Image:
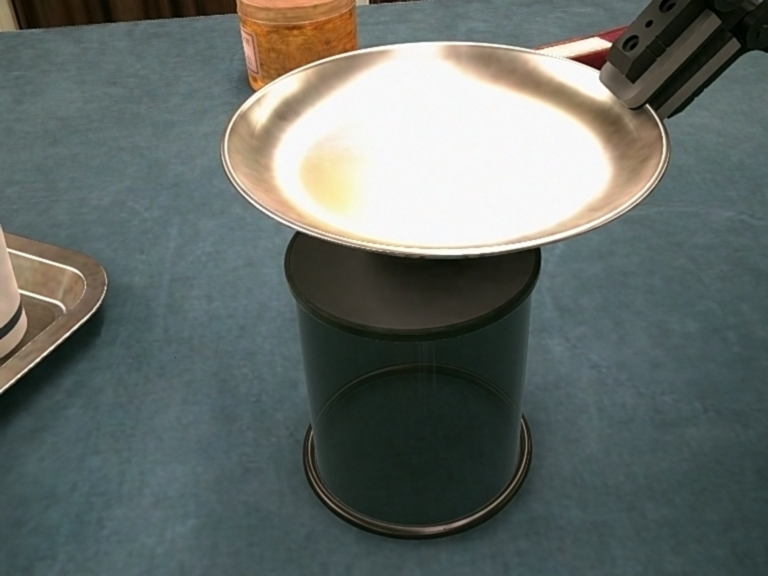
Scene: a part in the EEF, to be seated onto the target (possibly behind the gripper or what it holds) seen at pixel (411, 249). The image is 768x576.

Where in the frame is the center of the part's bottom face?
(441, 163)
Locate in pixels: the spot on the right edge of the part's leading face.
(607, 160)
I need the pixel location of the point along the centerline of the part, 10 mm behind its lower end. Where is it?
(441, 135)
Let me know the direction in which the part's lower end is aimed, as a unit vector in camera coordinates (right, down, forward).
[0.04, 0.79, 0.61]
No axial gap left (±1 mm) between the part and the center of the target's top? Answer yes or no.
No
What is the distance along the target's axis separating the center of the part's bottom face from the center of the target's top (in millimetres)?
22.5 mm
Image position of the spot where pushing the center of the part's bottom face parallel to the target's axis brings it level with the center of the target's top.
(441, 220)
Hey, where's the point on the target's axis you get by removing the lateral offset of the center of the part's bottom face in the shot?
(409, 190)
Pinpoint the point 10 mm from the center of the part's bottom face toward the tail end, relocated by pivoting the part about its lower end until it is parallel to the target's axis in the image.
(441, 135)
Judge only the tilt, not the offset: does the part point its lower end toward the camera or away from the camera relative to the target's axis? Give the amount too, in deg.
0 deg
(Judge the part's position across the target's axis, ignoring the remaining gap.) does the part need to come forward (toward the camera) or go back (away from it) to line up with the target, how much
forward, 17.0 mm
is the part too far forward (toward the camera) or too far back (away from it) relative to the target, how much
too far back, 17.0 mm
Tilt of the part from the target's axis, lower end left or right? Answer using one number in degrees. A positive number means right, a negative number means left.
-1
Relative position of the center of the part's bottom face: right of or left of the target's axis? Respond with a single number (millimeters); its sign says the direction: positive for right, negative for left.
+10.3
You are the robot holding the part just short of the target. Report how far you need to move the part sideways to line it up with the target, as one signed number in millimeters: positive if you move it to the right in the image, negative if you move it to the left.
-10.3 mm
